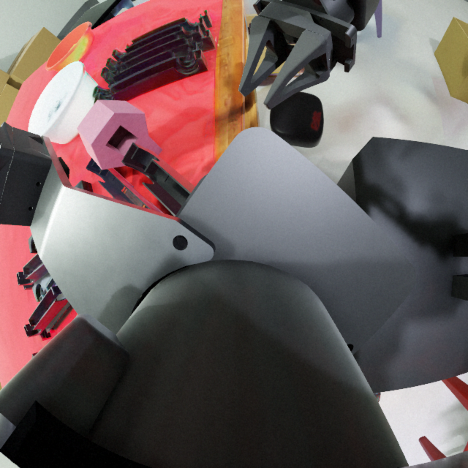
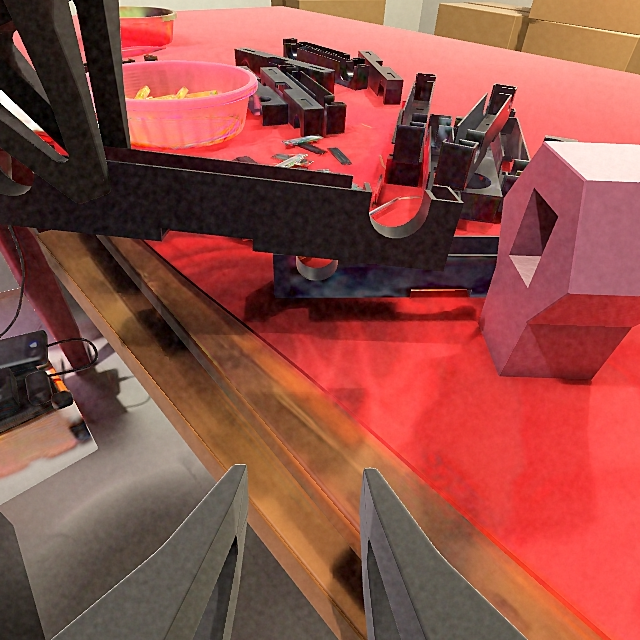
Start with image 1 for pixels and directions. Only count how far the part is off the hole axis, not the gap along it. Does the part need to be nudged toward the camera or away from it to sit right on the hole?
Away from it
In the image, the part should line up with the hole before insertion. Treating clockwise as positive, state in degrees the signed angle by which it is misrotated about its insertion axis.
-7.9°
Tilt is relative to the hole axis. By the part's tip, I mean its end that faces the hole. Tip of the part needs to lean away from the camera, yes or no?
No
